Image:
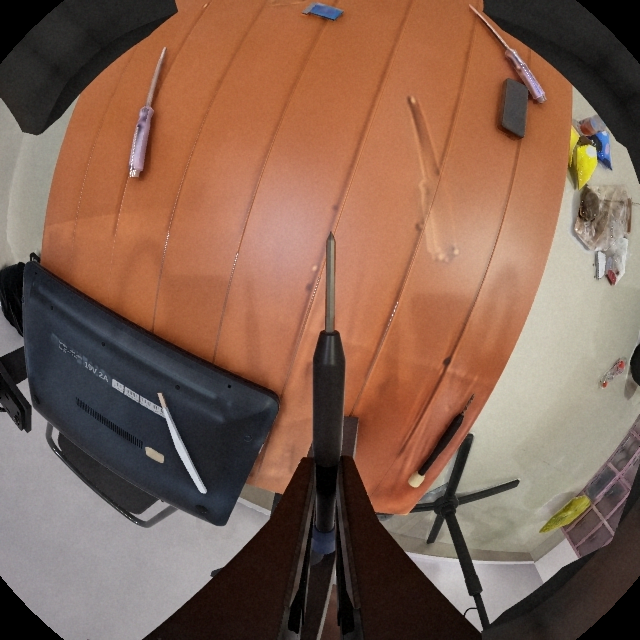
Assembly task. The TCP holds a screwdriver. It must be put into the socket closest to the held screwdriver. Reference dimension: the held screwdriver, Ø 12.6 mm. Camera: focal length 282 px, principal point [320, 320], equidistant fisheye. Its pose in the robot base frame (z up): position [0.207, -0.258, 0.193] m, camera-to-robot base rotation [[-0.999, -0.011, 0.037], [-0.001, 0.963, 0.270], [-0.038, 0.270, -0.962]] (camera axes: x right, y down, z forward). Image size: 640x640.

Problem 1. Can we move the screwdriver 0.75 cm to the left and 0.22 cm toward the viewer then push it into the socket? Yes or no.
Yes. It's already straight, so go ahead.
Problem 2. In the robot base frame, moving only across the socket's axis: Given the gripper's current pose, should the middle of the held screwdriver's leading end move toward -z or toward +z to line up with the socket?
+z
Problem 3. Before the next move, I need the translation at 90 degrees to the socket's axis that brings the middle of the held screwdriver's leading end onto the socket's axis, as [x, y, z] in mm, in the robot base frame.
[7.4, 0.0, 2.7]
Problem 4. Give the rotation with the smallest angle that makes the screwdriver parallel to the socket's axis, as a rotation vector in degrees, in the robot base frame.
[0, 0, 0]
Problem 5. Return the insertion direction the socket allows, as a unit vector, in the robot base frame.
[0.00, 1.00, 0.00]
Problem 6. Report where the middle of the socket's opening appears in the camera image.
[308, 553]
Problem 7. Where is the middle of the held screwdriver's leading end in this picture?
[324, 544]
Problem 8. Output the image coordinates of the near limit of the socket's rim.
[308, 565]
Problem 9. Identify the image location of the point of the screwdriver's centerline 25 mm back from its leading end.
[325, 517]
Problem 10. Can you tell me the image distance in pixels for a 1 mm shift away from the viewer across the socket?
1.7
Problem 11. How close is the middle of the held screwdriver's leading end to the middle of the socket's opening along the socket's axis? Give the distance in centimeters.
0.48 cm
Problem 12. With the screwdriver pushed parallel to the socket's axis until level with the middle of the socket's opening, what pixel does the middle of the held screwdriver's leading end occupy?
[324, 549]
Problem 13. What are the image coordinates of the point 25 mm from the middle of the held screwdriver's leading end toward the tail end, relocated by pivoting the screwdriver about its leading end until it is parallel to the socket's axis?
[324, 517]
